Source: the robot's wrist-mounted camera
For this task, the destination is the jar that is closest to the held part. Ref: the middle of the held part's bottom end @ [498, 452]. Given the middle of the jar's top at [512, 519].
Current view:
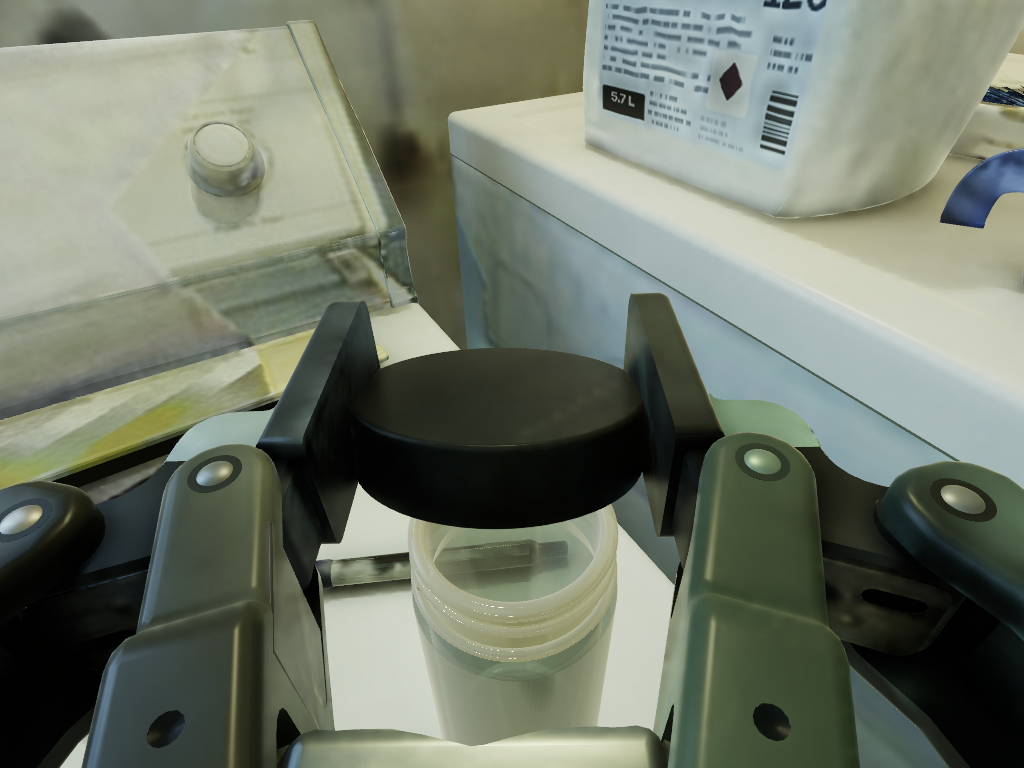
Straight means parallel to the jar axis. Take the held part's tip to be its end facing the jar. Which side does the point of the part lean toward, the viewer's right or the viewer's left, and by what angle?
The viewer's left, 2°
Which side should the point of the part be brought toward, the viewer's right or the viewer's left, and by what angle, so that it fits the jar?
The viewer's right, 2°
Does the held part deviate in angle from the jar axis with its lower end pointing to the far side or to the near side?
Near side
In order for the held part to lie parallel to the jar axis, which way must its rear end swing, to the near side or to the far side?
Near side
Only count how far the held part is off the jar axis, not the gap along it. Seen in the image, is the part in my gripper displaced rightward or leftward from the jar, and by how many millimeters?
Leftward, 2.0 mm
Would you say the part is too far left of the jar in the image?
Yes
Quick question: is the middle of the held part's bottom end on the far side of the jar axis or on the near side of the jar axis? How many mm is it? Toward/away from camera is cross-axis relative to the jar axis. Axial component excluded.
2.6 mm to the near side
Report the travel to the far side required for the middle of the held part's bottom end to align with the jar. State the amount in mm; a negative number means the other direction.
2.6
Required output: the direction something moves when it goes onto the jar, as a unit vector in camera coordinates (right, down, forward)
[0.03, 0.79, 0.61]
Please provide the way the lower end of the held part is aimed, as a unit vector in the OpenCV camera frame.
[0.01, 0.94, 0.33]
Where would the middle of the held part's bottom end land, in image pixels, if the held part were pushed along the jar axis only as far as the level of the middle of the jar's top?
[503, 530]
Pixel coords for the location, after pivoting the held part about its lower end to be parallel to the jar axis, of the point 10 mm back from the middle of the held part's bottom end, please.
[496, 410]
